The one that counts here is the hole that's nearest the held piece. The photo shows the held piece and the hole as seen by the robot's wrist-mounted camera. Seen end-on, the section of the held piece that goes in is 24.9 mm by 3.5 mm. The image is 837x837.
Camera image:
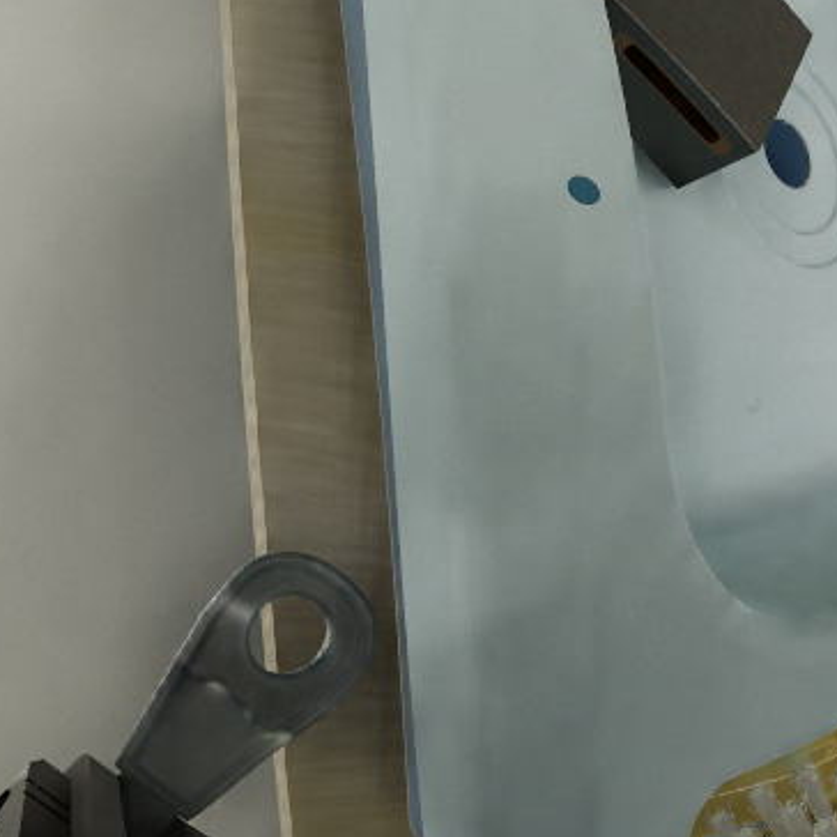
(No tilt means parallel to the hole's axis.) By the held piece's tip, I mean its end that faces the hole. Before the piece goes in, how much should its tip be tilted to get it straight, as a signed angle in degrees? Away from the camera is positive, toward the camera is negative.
-4.4°

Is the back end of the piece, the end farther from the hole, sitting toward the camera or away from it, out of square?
Toward the camera

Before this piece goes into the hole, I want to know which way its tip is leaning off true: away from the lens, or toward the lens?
Away from the lens

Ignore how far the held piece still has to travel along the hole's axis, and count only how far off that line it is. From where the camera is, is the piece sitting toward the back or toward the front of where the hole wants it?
back

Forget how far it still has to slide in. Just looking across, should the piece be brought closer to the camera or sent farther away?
closer

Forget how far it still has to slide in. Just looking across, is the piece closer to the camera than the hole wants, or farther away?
farther away
